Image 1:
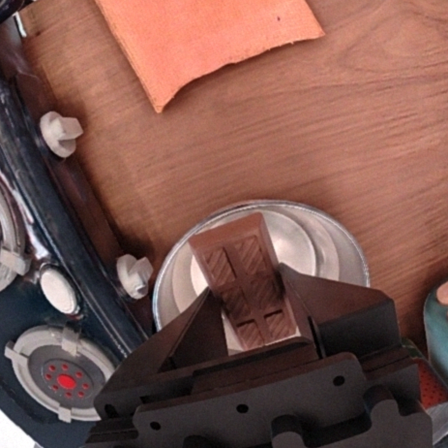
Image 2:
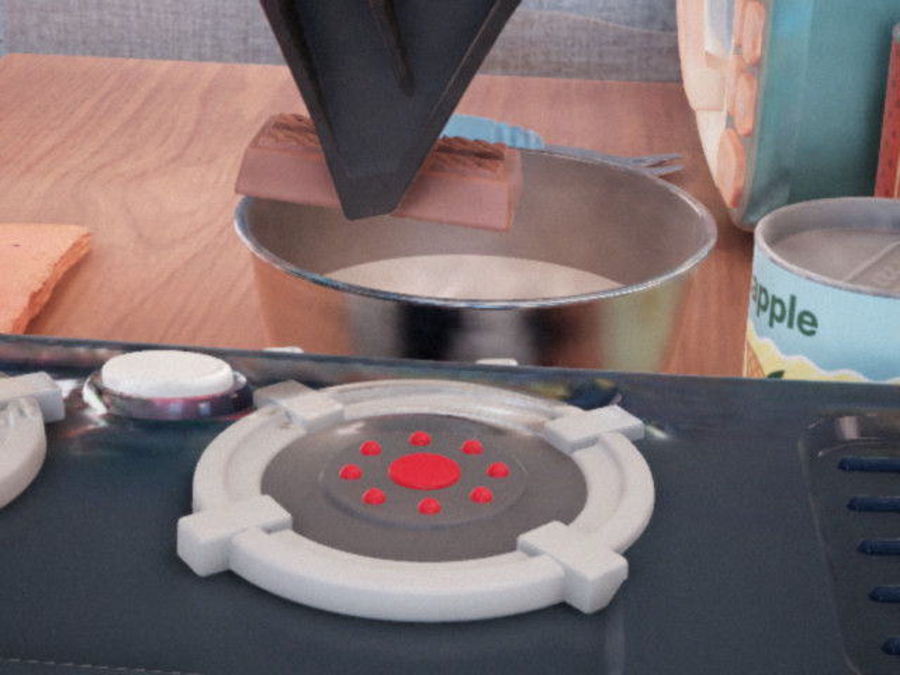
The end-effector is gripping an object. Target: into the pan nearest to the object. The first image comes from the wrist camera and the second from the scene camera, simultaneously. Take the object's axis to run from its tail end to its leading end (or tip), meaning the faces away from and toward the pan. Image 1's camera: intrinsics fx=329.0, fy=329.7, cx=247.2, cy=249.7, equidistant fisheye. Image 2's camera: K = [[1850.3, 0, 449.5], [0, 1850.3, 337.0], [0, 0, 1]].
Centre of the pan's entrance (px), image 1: (266,312)
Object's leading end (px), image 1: (247,284)
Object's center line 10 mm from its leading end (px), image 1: (250,296)
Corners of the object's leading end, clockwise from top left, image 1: (186,237), (261,210), (297,321), (237,342)
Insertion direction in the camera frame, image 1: [-0.11, -0.39, 0.91]
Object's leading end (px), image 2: (381,190)
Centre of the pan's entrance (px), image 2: (475,213)
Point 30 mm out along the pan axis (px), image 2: (479,95)
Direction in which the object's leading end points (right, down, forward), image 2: [-0.10, 0.91, 0.41]
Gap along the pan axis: 6 mm
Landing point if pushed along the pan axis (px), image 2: (381,212)
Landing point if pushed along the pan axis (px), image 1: (246,278)
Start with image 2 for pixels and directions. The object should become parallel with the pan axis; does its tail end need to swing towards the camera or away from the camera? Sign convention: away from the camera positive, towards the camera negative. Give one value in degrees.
1.5
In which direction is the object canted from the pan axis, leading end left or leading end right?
Left
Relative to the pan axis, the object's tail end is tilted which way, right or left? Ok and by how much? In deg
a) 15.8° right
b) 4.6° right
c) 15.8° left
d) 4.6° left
b
